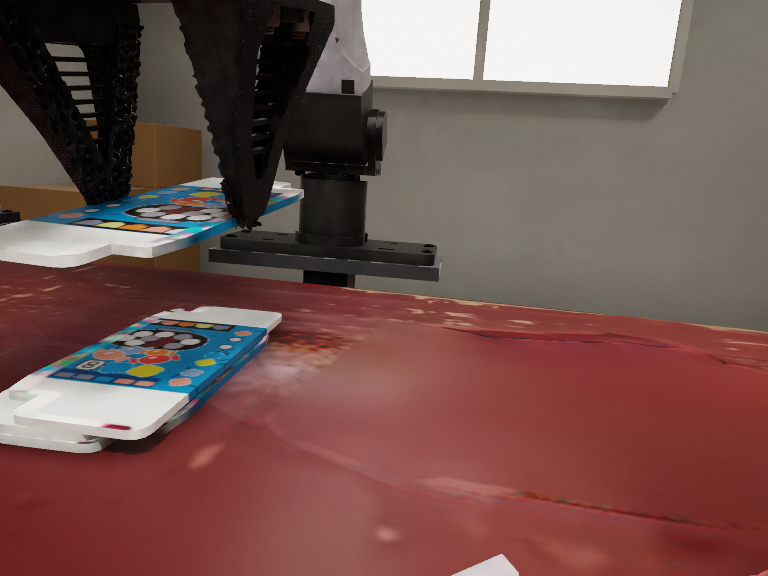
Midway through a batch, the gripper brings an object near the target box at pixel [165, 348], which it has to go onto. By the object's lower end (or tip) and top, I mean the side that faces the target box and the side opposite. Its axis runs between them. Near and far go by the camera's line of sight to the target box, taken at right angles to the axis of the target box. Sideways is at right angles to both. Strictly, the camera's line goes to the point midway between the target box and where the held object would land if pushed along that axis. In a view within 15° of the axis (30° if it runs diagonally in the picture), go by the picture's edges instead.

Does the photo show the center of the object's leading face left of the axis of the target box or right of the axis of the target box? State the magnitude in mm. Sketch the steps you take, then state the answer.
Lower end at (181, 213), target box at (165, 348)
Gap along the axis ≈ 57.0 mm
Pushed straight on, it lands at (183, 356)
Its miss has a component of 17.7 px right
Scale that way ≈ 2.63 px/mm
Offset = 17.7 / 2.63 = 6.7 mm
Final answer: 6.7 mm right
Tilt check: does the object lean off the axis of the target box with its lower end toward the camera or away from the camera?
away
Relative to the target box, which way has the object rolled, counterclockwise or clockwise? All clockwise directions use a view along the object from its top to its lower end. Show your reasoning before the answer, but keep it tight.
Across its lower end, its midline runs from (115, 207) to (252, 220)
Matched to the target box, that would run from (107, 209) to (257, 218)
So it's rolled about 9° clockwise
Final answer: clockwise
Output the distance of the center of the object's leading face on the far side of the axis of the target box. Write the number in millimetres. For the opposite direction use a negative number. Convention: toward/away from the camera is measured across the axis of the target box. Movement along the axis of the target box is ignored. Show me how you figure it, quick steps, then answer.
Lower end at (181, 213), target box at (165, 348)
Gap along the axis ≈ 57.0 mm
Pushed straight on, it lands at (183, 356)
Its miss has a component of 9.7 px toward the camera
Scale that way ≈ 0.82 px/mm
Offset = 9.7 / 0.82 = 11.8 mm
Final answer: -11.8
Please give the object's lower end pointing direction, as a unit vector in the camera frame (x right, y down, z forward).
[-0.03, 0.94, 0.34]
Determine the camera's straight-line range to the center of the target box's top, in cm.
24.8 cm
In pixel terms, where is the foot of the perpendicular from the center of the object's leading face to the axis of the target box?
(162, 210)
